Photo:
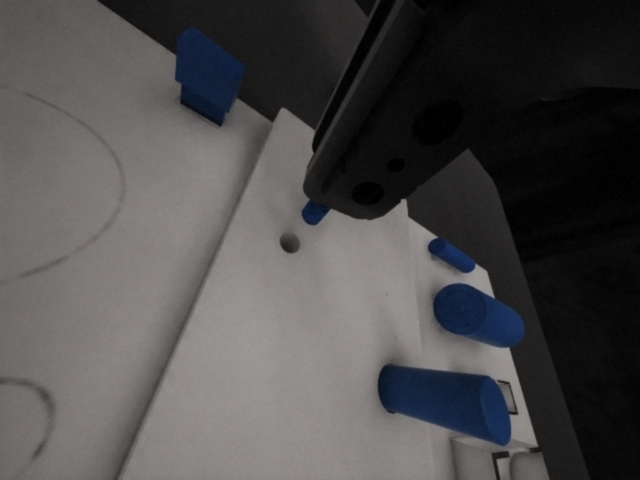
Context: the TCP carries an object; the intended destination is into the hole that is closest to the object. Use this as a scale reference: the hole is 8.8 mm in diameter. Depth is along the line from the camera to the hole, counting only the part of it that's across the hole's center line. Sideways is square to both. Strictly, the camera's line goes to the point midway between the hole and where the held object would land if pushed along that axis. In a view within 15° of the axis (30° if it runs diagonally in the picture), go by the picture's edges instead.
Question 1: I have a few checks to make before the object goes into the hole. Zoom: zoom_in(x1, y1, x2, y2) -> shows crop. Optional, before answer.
zoom_in(250, 200, 350, 300)
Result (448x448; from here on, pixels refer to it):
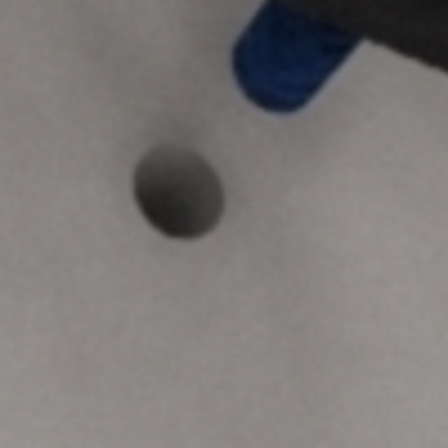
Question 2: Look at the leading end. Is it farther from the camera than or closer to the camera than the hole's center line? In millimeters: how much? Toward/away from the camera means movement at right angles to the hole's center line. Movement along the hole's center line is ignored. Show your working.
Leading end at (271,74), hole at (180,190)
Gap along the axis ≈ 8.9 mm
Pushed straight in, it lands at (221,115)
Its miss has a component of 78.1 px farther from the camera
Scale that way ≈ 8.66 px/mm
Offset = 78.1 / 8.66 = 9.0 mm
=> farther, 9.0 mm
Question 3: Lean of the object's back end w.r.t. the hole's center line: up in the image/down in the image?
up
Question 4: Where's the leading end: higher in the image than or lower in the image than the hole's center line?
higher
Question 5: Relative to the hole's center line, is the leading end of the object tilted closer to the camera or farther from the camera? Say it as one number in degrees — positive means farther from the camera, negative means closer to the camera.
5
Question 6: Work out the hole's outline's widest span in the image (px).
100 px
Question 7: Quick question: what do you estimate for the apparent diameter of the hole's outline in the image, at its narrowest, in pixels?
82 px
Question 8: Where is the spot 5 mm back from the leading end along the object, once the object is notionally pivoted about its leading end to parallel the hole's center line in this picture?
(302,48)
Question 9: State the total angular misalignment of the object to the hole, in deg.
10 degrees
